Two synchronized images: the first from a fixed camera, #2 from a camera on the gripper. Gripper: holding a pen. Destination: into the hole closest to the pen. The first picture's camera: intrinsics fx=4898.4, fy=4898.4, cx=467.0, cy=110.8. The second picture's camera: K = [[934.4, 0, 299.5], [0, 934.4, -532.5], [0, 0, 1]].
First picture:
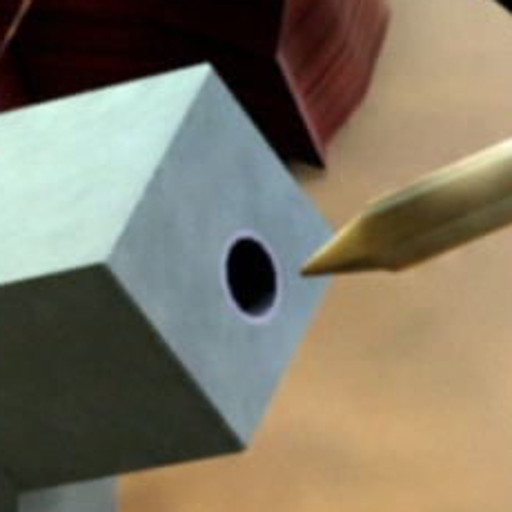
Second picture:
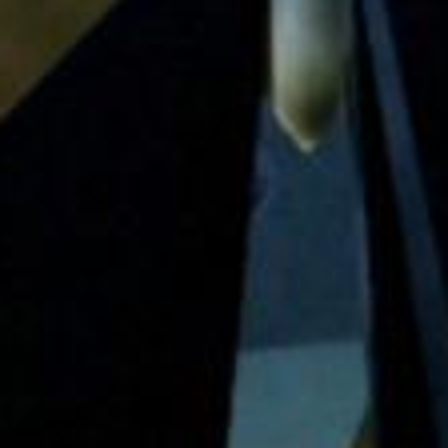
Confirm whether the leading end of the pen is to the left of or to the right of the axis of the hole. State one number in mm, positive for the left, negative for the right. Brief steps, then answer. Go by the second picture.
Leading end at (307, 148), hole at (237, 176)
Gap along the axis ≈ 15.2 mm
Pushed straight in, it lands at (292, 210)
Its miss has a component of 61.7 px to the right
Scale that way ≈ 6.64 px/mm
Offset = 61.7 / 6.64 = 9.3 mm
So: -9.3
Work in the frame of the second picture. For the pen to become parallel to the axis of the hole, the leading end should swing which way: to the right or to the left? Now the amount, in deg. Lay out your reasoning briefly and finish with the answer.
Leading end at (307, 148)
30 mm back along its center line: (309, 33)
If it were straight, that would be at (342, 9)
The difference has a component of 28.1 px to the left
At about 7.81 px/mm, that's 28.1 / 7.81 = 3.6 mm
Its back end leans asin(3.6 / 30) = 7° that way, so its leading end points to the right
So: 7 degrees left
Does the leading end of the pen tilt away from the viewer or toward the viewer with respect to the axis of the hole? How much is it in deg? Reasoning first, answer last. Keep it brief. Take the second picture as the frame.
Leading end at (307, 148)
30 mm back along its center line: (309, 33)
If it were straight, that would be at (342, 9)
The difference has a component of 30.2 px toward the viewer
At about 7.1 px/mm, that's 30.2 / 7.1 = 4.3 mm
Its back end leans asin(4.3 / 30) = 8° that way, so its leading end points away from the viewer
So: 8 degrees away
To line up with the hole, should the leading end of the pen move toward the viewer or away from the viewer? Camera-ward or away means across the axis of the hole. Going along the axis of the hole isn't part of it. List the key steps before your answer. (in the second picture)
The second picture: leading end at (307, 148), hole at (237, 176)
The first picture: leading end at (302, 272), hole at (251, 277)
Let g be the gap along the axis, d the offset away from the second picture's camera, and s the offset to the right in the second picture
s ≈ 9.3 mm
In the second picture it looks 5.3 mm out along the axis: 0.49 g + 0.87 d - 0.05 s = 5.3
In the first picture it looks 6.2 mm out along the axis: 0.79 g + 0.18 d - 0.59 s = 6.2
Solving: g = 15.2 mm, d = -2.0 mm
So: Away
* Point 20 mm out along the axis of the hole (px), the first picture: (376, 250)
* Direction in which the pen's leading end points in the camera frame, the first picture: [-0.79, 0.35, 0.50]
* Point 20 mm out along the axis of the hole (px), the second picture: (254, 94)
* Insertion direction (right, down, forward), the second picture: [-0.15, 0.90, 0.40]
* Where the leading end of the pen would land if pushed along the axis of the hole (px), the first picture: (207, 292)
